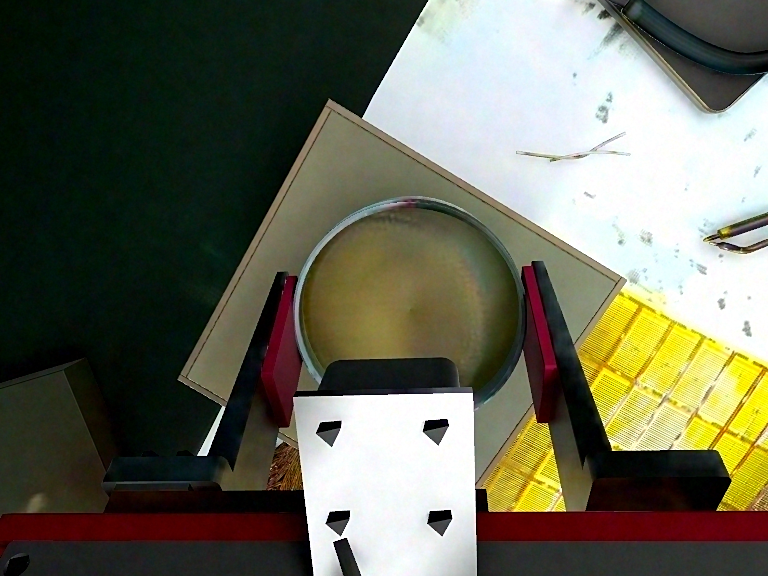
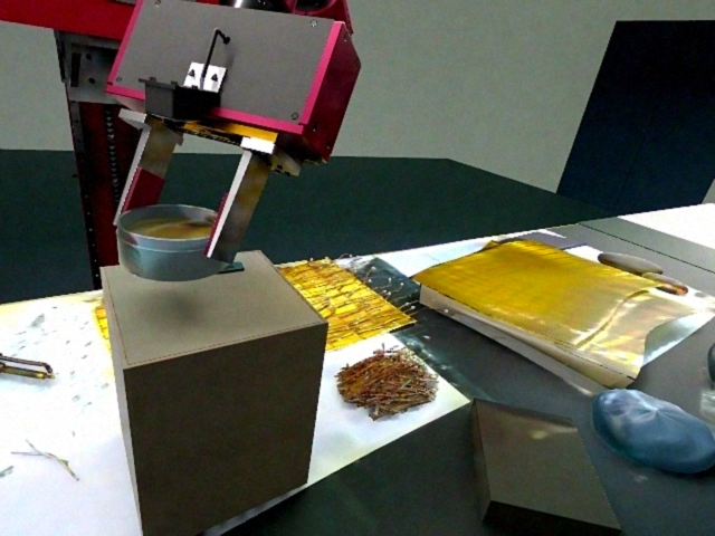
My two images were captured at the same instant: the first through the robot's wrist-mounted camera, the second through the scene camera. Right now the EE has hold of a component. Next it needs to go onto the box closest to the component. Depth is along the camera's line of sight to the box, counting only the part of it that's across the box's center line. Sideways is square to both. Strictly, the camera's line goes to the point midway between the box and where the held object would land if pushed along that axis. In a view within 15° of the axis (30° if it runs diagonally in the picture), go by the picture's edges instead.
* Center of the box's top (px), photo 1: [391, 332]
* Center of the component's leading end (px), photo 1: [411, 298]
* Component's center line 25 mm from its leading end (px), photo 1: [408, 317]
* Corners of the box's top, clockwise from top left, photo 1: [328, 96], [629, 280], [447, 538], [175, 379]
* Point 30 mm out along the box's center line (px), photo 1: [386, 354]
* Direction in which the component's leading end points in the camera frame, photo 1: [0.08, -0.21, 0.97]
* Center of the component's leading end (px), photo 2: [177, 259]
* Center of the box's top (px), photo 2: [209, 293]
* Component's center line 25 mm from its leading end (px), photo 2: [176, 226]
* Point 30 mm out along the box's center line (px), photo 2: [209, 257]
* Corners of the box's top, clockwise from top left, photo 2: [99, 266], [260, 249], [329, 322], [121, 369]
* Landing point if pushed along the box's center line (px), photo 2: [178, 300]
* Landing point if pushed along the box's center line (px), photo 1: [414, 281]
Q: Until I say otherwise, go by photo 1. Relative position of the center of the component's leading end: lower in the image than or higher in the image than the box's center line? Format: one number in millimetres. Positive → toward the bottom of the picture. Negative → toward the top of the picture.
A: -21.5
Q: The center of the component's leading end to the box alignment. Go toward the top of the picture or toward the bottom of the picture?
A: Down
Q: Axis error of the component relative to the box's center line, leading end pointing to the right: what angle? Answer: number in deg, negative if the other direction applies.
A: 0
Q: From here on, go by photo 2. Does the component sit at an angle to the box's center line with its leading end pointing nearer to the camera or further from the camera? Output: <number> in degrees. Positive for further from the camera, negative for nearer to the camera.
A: -1
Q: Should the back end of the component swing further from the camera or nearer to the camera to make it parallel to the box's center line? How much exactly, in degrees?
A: Nearer, 1°
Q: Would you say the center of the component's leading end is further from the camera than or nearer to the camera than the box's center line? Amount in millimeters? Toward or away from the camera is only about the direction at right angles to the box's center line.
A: Nearer, 8.5 mm
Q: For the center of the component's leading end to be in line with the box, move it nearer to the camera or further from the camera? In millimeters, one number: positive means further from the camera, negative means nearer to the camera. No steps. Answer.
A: 8.5
